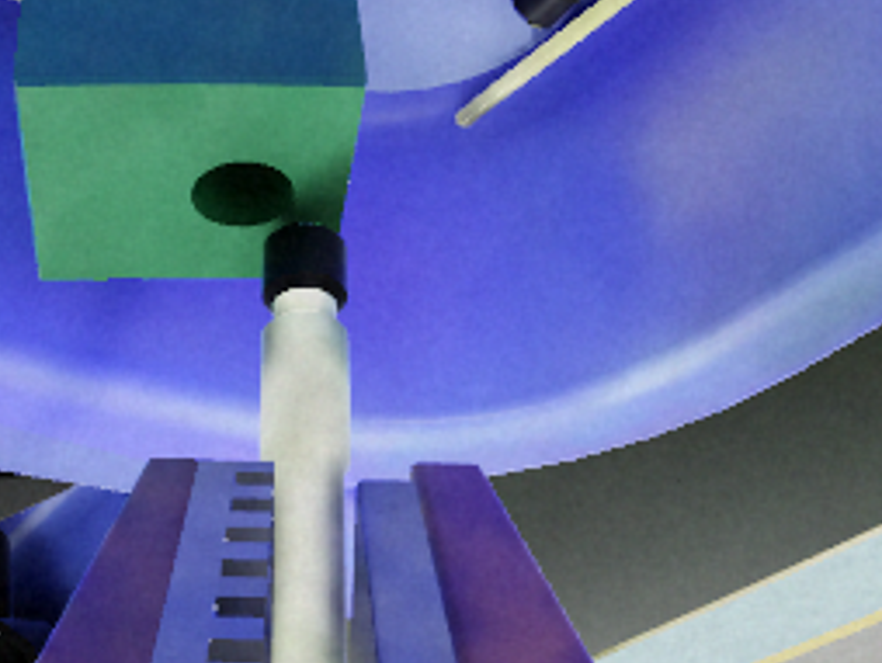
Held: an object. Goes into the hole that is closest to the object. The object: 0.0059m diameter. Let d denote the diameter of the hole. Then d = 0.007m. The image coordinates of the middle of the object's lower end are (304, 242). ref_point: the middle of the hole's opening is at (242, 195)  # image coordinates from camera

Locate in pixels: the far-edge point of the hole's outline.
(245, 227)

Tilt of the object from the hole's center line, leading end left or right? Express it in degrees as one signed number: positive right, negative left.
3

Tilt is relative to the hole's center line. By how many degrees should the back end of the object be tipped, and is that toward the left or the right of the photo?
3°, toward the right.

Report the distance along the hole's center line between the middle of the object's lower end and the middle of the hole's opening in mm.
1.2 mm

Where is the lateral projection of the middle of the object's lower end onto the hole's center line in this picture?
(243, 208)

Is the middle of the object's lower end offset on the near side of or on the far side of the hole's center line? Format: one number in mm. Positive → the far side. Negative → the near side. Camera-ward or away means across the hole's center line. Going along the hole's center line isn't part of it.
4.1

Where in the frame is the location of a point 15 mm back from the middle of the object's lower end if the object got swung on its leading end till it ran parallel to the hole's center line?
(317, 427)

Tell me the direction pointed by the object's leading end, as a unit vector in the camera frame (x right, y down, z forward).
[0.02, -0.91, 0.40]

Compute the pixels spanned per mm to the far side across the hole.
9.3

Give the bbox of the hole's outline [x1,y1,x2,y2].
[190, 161, 294, 226]

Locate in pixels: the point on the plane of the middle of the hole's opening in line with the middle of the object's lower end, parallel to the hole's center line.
(303, 228)

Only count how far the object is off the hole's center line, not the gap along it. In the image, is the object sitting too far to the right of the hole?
Yes

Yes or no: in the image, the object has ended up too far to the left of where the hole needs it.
No
